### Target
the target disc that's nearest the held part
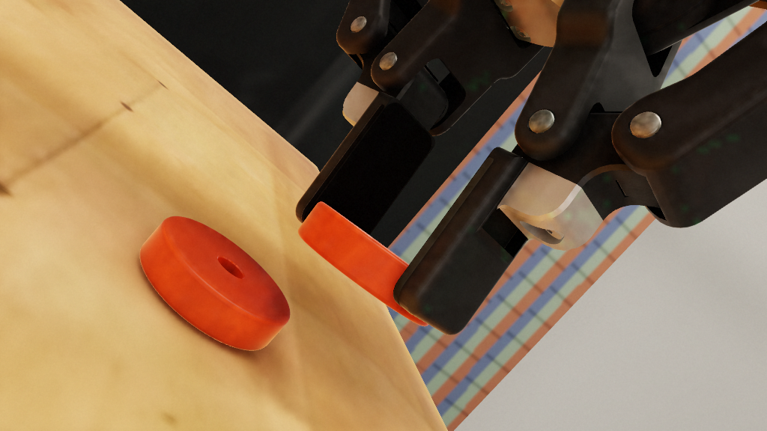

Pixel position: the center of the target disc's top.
[231, 267]
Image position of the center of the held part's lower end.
[361, 279]
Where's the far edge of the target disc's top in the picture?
[250, 254]
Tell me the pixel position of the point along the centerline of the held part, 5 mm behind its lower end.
[374, 261]
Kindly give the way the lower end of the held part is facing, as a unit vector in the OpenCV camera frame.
[-0.59, 0.81, -0.03]
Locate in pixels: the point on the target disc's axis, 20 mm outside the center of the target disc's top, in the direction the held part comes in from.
[286, 204]
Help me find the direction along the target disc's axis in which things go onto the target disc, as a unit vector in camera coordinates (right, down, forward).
[-0.67, 0.74, 0.08]
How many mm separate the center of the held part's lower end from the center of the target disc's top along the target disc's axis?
19 mm
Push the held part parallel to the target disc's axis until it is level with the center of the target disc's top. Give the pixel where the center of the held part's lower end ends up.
[307, 338]
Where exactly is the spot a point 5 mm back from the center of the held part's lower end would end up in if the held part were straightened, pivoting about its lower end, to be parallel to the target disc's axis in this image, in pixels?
[375, 263]
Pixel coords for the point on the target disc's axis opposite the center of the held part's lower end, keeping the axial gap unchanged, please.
[283, 208]
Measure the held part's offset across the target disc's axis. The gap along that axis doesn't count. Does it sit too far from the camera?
No.
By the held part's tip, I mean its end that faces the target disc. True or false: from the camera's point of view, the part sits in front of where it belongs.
True
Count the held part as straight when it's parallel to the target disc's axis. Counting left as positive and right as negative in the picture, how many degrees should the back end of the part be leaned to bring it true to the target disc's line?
-5°
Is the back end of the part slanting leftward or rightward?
It slants leftward.
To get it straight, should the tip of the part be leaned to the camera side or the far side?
Lean it 7° to the far side.
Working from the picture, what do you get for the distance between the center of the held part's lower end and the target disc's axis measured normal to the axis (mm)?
25
